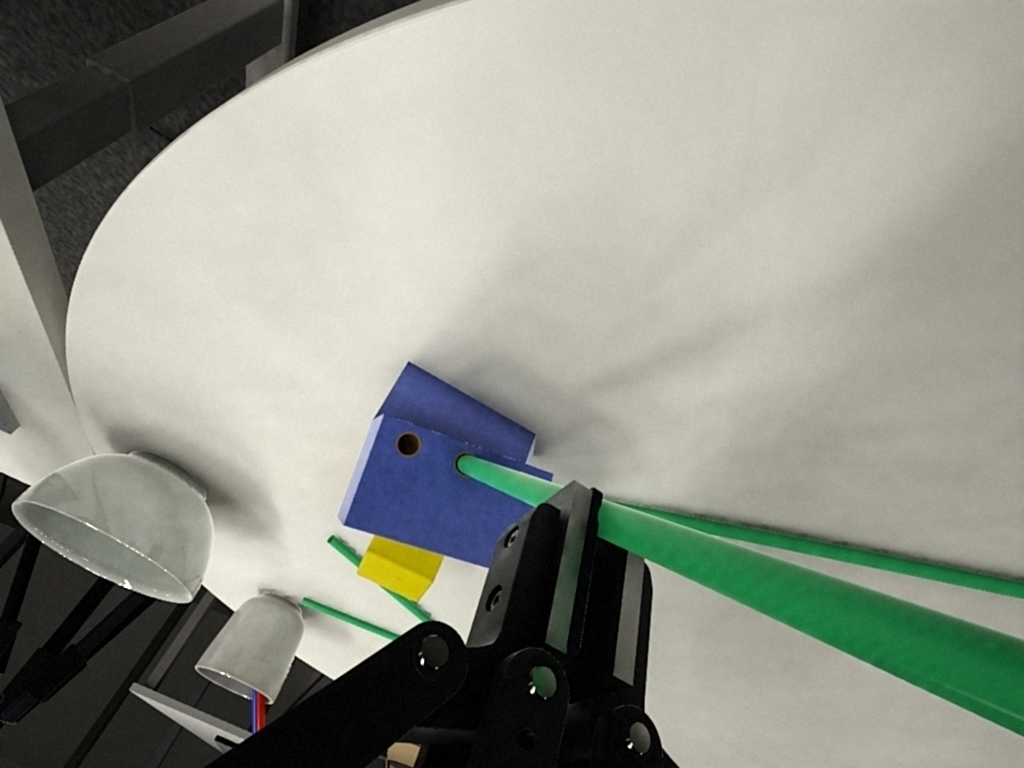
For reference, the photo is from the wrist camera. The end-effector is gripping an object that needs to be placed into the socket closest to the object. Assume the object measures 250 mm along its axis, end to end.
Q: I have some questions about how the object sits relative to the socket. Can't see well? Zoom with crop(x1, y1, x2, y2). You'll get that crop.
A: crop(400, 410, 500, 510)
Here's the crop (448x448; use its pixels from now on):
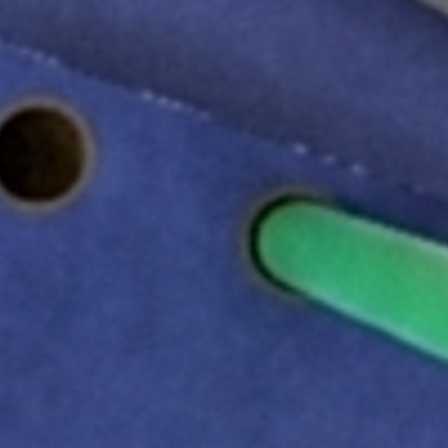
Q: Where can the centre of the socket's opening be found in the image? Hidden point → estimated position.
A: (300, 244)
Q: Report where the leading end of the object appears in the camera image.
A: (301, 244)
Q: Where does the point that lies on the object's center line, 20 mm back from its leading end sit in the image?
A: (351, 264)
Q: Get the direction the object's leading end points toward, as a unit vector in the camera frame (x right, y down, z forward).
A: [-0.30, 0.04, 0.95]
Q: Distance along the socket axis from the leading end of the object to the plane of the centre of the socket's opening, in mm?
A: Unclear when looking along the axis: roughly 0 to 6 mm. A side view would help.
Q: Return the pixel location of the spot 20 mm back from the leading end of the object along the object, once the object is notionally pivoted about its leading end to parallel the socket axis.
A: (358, 246)
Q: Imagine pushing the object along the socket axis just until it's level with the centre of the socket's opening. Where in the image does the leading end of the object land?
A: (298, 244)
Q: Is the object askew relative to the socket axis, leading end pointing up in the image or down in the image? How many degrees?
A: 5 degrees up
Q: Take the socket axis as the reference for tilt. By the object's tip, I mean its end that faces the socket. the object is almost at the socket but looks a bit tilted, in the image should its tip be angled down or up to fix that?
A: its tip should be angled down.
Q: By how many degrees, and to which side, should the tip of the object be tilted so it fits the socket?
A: 2° to the left
